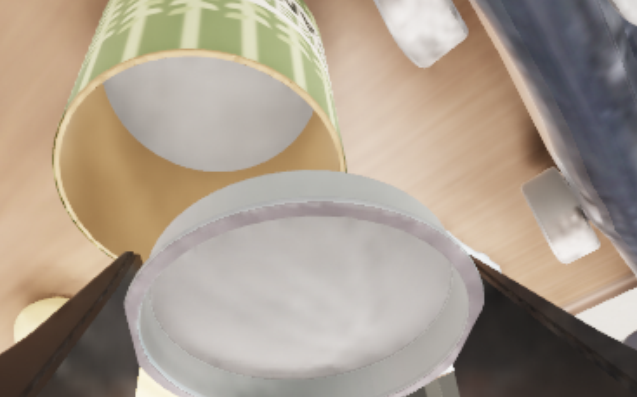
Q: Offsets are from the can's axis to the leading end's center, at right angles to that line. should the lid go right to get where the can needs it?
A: no
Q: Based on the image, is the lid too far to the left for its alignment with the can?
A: No
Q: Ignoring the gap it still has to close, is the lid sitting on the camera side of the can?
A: No
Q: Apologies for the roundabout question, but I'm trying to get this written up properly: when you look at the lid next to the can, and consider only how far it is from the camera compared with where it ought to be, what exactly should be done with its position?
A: Move it closer to the camera
